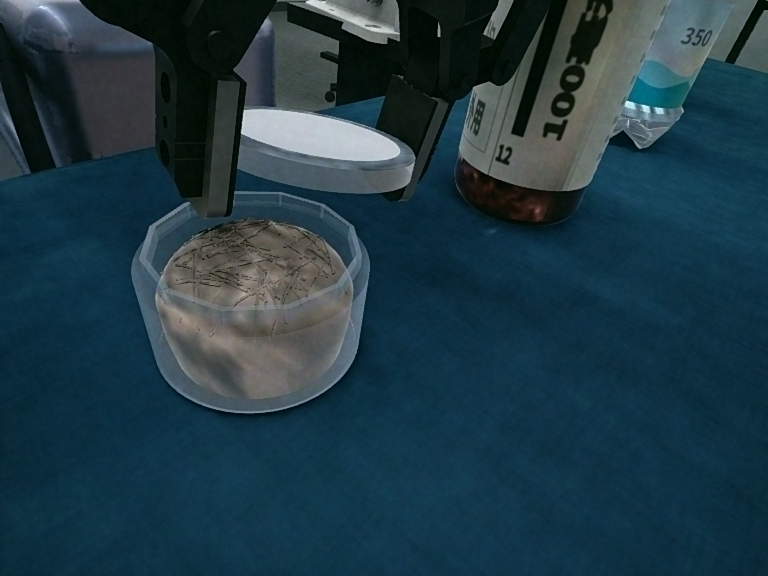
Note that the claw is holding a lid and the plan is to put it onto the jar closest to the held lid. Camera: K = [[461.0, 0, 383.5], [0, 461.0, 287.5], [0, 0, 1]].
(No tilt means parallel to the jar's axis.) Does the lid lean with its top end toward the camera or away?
away
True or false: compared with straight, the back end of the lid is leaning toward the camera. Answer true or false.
false
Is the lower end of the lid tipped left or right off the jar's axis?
Left
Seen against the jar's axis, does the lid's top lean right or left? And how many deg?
Right, 6 degrees
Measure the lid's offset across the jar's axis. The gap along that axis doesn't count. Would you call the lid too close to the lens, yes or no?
No
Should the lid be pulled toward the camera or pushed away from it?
pulled
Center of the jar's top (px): x=256, y=241
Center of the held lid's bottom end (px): x=313, y=155
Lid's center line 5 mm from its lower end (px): x=315, y=139
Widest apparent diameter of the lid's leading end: 207 px
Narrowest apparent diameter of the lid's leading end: 56 px
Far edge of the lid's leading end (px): x=308, y=131
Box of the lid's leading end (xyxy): [207, 127, 410, 193]
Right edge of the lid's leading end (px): x=408, y=171
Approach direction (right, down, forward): [-0.13, 0.77, 0.62]
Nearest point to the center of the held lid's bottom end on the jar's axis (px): x=254, y=208
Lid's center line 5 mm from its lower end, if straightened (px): x=314, y=140
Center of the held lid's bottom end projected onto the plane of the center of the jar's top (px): x=312, y=184
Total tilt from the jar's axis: 10 degrees
